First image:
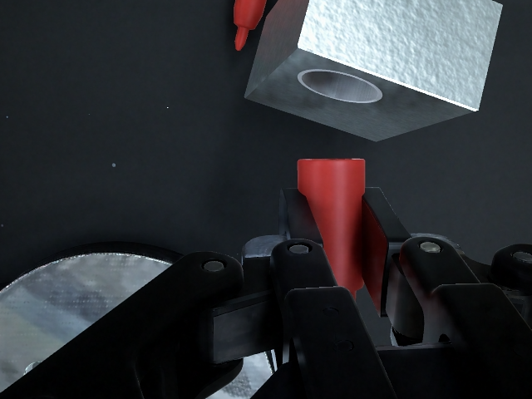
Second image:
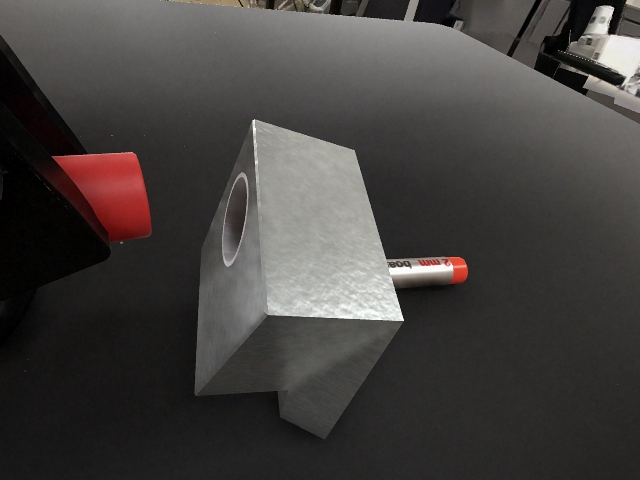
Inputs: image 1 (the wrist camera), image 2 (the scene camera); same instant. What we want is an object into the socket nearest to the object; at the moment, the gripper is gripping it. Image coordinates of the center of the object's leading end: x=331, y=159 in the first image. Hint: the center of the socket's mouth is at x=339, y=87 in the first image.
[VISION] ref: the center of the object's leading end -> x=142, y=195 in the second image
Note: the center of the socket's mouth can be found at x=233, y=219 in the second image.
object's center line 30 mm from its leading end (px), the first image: x=331, y=263
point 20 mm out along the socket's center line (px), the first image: x=322, y=151
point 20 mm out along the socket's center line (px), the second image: x=152, y=205
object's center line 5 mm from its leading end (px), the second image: x=117, y=197
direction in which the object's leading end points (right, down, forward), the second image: [0.84, -0.18, 0.51]
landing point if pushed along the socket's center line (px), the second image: x=239, y=212
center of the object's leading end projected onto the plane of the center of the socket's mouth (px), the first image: x=350, y=84
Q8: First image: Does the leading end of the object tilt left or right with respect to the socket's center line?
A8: left
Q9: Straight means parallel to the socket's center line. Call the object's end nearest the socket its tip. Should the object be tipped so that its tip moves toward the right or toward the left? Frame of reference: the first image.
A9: Its tip should move toward the right.
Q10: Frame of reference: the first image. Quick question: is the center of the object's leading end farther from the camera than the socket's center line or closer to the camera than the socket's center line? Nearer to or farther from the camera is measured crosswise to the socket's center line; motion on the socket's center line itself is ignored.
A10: closer
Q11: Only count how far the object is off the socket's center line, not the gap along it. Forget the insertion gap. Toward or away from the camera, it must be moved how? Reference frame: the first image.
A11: Away from the camera
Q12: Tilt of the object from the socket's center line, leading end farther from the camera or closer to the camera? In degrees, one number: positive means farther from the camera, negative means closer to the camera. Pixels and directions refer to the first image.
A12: -12.4
